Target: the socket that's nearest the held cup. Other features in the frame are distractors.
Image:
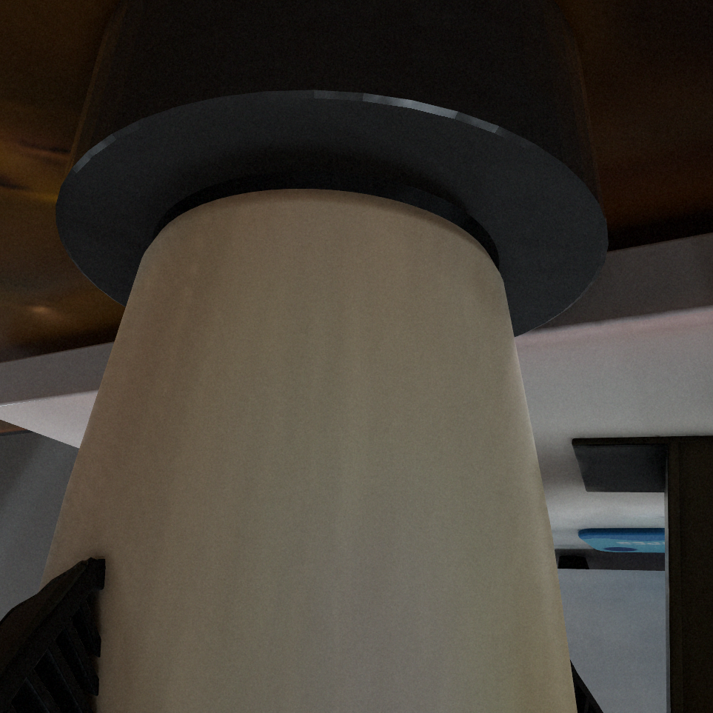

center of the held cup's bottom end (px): [319, 273]
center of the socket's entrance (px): [321, 270]
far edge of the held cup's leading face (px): [315, 335]
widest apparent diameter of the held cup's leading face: 342 px
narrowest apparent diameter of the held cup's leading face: 154 px
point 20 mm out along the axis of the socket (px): [315, 357]
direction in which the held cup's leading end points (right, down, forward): [0.09, -0.87, 0.48]
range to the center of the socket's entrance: 16.1 cm
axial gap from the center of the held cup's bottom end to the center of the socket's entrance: 8.5 mm
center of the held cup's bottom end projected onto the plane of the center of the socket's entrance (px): [321, 235]
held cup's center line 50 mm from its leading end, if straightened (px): [301, 550]
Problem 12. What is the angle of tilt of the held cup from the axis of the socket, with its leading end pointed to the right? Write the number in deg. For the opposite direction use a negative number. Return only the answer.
0.1
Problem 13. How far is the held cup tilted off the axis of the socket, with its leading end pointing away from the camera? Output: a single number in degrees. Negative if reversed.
-1.2
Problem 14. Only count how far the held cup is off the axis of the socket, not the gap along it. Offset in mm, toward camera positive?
14.7 mm
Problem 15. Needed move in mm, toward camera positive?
-14.7 mm
